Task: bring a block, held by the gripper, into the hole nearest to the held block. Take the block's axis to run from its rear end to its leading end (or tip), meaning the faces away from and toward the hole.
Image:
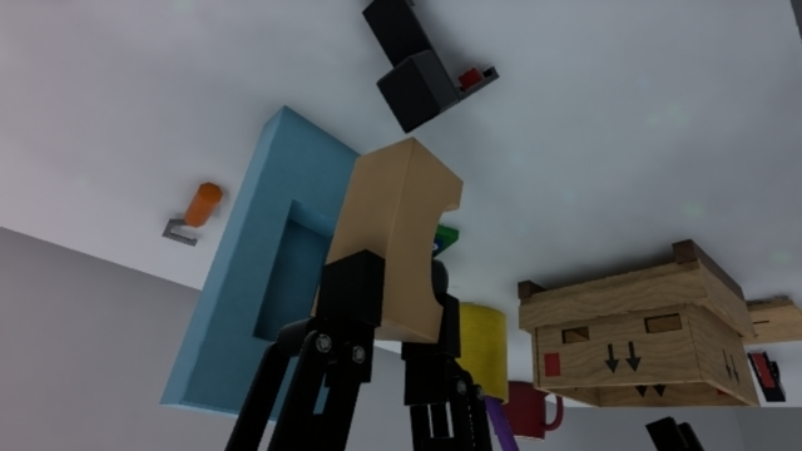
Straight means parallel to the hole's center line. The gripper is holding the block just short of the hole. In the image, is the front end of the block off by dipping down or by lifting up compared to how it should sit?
up

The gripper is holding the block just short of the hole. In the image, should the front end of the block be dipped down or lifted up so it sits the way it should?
down

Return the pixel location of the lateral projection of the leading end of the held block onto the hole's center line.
[362, 252]

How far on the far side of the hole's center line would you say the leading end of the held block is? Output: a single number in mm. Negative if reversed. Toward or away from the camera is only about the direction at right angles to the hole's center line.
2.0

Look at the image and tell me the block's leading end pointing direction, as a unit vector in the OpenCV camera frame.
[-0.73, 0.15, 0.67]

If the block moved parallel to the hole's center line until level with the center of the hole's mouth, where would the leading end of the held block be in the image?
[308, 270]

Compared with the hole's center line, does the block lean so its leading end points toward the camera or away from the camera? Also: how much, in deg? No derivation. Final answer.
0°

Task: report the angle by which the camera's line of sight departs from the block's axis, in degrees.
43°

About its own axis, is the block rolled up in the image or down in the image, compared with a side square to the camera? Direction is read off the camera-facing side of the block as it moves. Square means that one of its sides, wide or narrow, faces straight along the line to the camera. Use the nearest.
up

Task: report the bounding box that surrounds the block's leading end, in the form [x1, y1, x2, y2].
[308, 158, 406, 340]

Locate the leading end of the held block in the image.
[364, 247]

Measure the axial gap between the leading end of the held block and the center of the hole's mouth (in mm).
37.6 mm

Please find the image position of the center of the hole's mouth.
[306, 274]

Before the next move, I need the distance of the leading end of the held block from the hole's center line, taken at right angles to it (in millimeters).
2.4 mm
